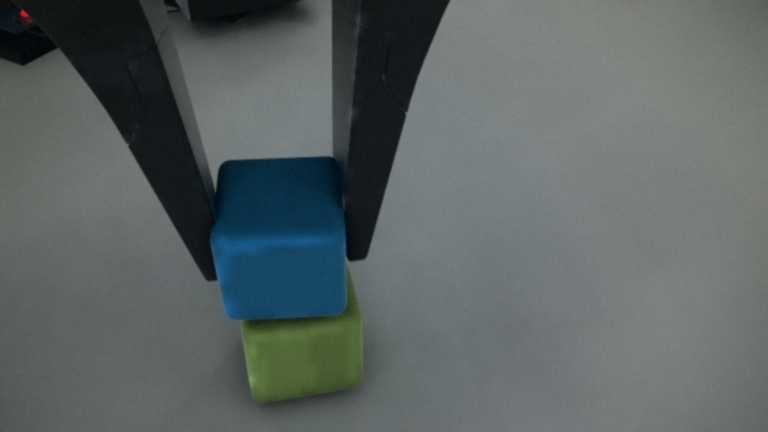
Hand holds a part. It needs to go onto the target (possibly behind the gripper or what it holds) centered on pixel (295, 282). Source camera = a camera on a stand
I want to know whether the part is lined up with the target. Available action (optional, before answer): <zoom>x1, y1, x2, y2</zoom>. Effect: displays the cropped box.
<zoom>190, 140, 430, 380</zoom>
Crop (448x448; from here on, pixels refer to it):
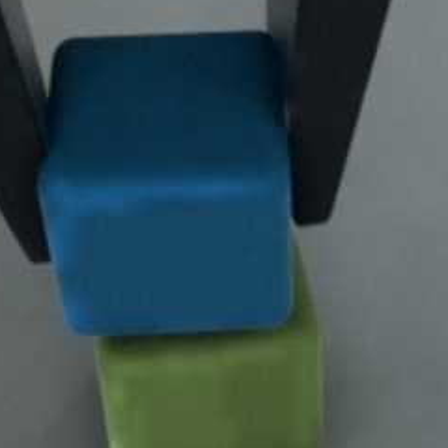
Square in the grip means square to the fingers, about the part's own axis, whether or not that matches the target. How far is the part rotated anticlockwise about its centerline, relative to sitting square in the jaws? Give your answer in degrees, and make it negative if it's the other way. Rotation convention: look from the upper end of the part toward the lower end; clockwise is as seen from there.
-7
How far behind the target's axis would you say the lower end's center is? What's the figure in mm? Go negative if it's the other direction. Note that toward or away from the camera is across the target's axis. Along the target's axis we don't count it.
+0.6
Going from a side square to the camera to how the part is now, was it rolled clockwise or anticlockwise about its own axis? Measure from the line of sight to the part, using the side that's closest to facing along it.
clockwise
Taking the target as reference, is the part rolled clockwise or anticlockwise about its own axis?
clockwise
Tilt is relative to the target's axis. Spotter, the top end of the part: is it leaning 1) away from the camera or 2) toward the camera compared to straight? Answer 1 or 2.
2
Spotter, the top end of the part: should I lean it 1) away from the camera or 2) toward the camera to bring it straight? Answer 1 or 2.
1
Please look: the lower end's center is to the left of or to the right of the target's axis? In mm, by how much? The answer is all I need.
1.8 mm left
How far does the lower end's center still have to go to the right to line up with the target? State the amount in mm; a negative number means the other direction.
+1.8
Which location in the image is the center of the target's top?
(196, 266)
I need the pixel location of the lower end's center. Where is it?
(181, 257)
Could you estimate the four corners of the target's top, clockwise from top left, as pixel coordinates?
(84, 214), (280, 186), (318, 323), (101, 357)
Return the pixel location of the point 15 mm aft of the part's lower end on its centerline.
(171, 172)
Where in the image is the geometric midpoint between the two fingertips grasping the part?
(197, 224)
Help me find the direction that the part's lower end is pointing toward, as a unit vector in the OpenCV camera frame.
[-0.02, 0.71, 0.70]
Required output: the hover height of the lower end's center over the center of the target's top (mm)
1.2
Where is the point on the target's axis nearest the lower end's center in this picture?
(196, 259)
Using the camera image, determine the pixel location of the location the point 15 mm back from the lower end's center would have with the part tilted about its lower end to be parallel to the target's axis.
(171, 164)
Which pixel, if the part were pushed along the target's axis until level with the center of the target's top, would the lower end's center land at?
(181, 264)
